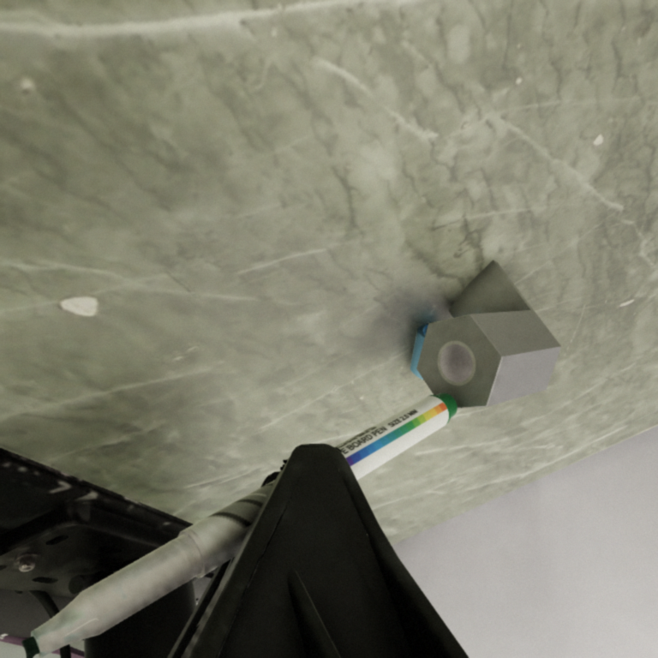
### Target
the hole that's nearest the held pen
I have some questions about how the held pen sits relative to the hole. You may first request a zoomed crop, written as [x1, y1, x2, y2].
[320, 320, 540, 540]
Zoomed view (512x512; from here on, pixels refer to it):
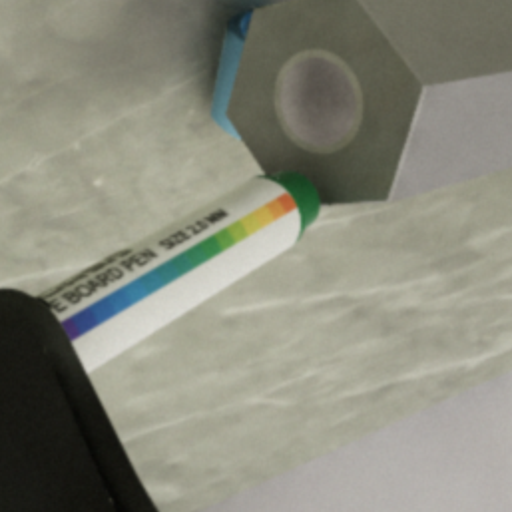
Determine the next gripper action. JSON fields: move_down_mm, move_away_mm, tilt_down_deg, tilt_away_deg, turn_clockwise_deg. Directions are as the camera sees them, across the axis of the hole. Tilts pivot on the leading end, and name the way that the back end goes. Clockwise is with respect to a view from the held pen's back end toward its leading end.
{"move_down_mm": -12.9, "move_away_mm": -6.6, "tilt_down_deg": -9, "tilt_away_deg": 2, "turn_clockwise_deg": 0}
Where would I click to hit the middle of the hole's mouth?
(317, 101)
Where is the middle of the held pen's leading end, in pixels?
(294, 198)
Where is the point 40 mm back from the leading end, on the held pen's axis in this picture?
(124, 297)
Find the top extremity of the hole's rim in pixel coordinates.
(306, 58)
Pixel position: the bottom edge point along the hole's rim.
(328, 145)
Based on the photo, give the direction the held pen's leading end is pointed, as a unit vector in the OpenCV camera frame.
[0.68, -0.20, 0.70]
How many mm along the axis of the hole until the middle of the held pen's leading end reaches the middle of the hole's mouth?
1.9 mm
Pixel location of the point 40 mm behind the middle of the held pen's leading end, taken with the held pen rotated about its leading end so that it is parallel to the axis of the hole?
(102, 247)
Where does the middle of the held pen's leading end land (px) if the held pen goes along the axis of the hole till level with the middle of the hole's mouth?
(302, 196)
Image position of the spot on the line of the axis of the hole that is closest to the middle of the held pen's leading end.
(309, 102)
